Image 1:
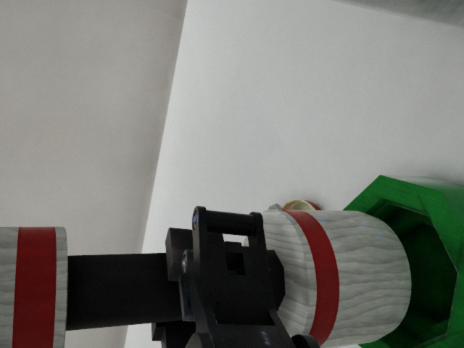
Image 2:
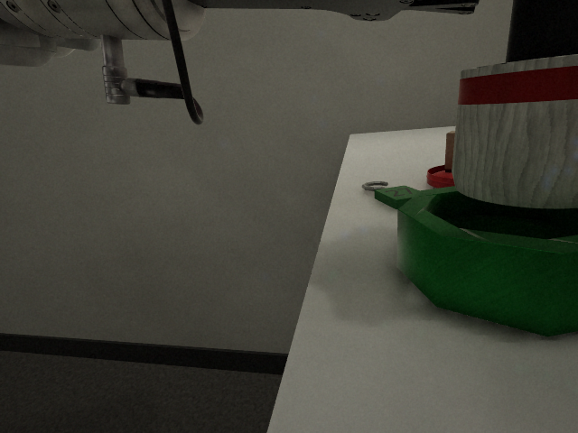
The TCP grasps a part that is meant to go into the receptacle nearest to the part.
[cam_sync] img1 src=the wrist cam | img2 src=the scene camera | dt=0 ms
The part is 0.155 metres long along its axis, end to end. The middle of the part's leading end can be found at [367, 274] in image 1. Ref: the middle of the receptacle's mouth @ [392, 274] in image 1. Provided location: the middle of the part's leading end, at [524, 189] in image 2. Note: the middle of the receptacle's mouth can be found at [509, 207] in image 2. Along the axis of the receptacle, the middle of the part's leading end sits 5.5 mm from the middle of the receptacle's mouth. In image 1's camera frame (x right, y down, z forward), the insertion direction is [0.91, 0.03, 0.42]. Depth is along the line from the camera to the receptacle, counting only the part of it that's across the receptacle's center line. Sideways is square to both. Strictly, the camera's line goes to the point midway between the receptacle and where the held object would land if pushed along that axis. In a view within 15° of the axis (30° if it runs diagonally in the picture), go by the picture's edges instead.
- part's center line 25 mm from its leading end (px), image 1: [316, 277]
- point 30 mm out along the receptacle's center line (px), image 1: [331, 279]
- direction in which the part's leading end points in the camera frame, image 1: [0.91, 0.04, 0.41]
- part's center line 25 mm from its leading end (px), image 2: [535, 124]
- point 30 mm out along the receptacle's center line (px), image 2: [519, 128]
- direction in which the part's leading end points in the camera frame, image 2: [0.08, 0.94, 0.33]
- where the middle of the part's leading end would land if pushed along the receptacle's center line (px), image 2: [522, 203]
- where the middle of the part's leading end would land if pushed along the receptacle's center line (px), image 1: [377, 273]
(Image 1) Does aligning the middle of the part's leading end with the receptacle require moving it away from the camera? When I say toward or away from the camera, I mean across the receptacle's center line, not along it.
no
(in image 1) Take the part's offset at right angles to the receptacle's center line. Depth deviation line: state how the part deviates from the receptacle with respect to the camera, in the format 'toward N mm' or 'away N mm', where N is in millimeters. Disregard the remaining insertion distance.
away 8.5 mm
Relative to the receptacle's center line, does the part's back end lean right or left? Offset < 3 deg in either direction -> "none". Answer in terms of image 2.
none
